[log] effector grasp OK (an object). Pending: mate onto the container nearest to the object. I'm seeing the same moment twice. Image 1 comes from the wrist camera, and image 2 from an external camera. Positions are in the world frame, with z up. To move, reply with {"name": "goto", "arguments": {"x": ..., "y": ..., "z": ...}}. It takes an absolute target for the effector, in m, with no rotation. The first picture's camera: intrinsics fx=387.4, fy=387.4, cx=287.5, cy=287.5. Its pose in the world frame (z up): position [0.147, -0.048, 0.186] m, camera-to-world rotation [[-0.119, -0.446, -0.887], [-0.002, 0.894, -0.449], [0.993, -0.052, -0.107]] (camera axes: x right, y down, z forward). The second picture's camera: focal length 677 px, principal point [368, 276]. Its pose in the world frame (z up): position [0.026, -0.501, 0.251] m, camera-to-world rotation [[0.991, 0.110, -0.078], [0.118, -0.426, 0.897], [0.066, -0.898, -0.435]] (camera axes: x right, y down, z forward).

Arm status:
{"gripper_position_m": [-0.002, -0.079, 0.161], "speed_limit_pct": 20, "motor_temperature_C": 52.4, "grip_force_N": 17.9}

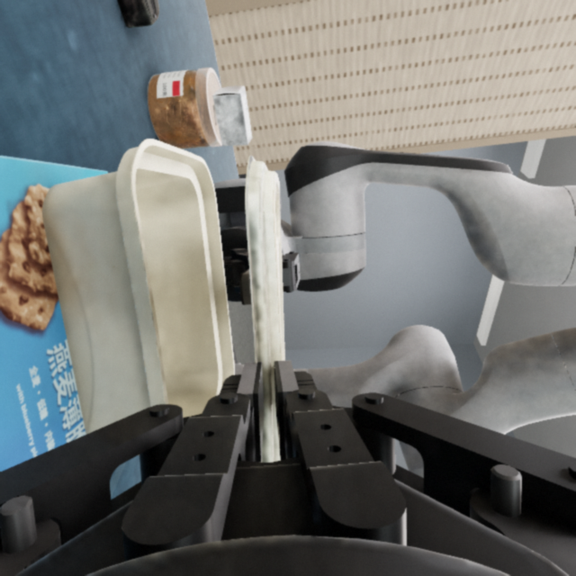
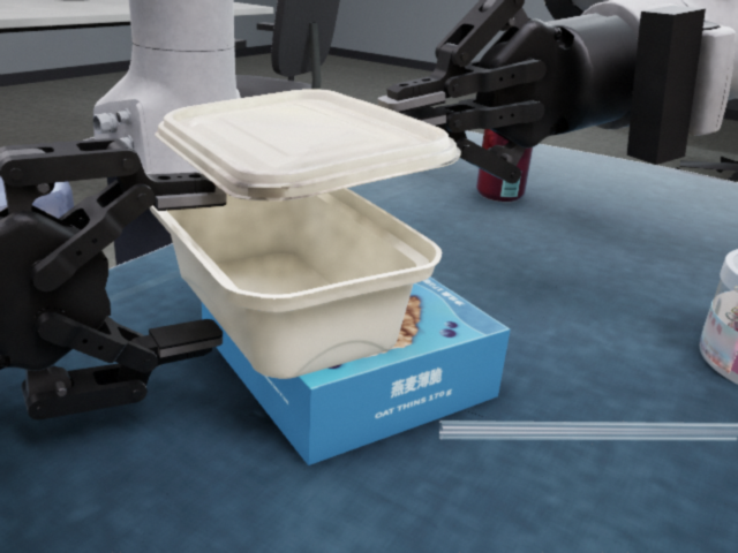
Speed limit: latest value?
20%
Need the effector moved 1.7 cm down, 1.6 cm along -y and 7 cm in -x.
{"name": "goto", "arguments": {"x": -0.072, "y": -0.095, "z": 0.144}}
